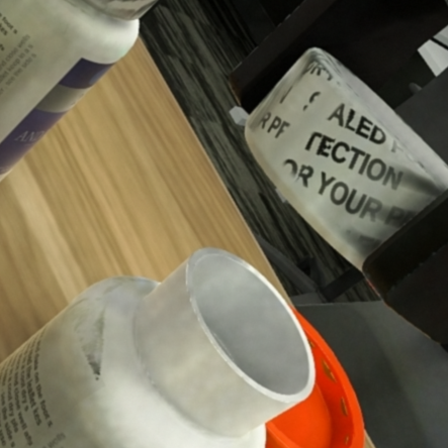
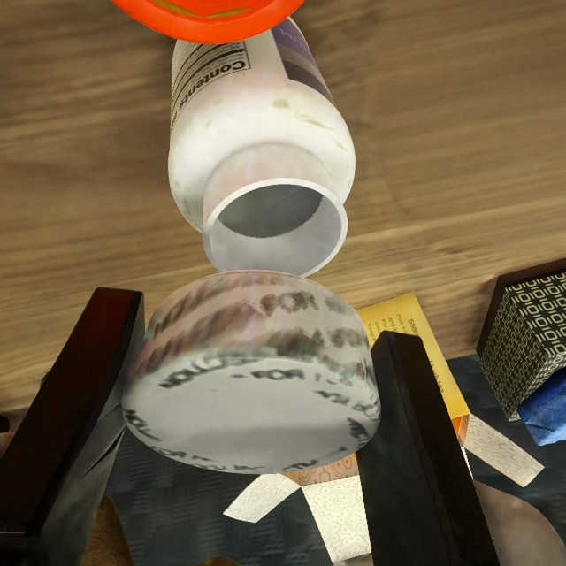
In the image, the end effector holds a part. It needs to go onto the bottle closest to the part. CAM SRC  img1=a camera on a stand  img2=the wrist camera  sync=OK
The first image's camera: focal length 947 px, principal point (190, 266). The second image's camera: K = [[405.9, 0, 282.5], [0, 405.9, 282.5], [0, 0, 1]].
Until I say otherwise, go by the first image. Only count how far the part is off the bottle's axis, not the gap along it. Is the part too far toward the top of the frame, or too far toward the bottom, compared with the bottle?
Too far toward the top
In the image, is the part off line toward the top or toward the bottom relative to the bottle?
Toward the top
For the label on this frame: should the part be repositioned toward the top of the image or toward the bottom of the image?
Bottom
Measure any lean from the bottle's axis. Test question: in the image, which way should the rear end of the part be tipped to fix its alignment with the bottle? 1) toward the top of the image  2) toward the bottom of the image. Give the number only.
2
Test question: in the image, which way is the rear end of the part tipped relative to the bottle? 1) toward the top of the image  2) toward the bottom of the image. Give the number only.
1
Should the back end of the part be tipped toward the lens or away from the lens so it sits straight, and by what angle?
Toward the lens, 9°
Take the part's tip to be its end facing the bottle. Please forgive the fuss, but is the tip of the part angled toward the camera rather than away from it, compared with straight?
Yes
